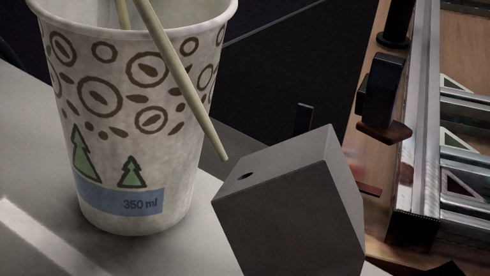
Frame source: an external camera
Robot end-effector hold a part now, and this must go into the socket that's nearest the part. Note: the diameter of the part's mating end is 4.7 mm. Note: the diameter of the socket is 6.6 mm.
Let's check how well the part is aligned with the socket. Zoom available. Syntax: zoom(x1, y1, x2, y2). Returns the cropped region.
zoom(160, 100, 280, 220)
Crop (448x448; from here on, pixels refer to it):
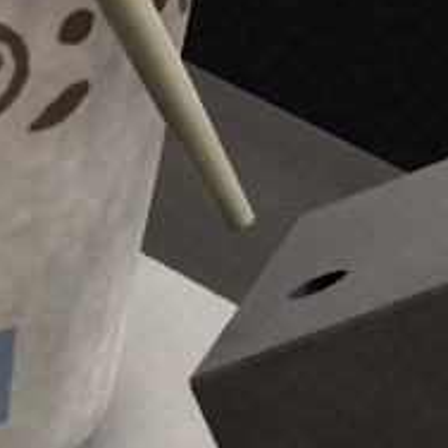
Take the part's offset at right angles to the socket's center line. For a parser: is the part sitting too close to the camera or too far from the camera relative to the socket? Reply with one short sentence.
It is too close to the camera.
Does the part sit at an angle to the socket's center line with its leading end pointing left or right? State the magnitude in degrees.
Right, 4°
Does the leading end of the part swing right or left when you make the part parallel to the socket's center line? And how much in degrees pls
Left, 4°
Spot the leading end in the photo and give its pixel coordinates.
(243, 227)
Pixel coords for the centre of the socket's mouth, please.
(316, 285)
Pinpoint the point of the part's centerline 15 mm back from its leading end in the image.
(171, 89)
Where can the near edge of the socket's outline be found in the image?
(320, 291)
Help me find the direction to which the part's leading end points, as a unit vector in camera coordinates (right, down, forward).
[0.46, 0.89, 0.03]
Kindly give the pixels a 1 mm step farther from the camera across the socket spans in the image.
2.1
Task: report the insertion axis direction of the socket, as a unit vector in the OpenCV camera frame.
[0.40, 0.91, 0.15]
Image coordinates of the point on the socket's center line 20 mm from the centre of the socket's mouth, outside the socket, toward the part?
(235, 99)
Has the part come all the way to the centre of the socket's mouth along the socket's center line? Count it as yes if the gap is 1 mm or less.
No
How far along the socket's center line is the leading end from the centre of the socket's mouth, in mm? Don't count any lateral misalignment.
8.6 mm
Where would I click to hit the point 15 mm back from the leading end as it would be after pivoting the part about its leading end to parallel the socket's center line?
(180, 86)
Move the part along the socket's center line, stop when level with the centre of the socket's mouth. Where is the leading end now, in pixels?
(279, 307)
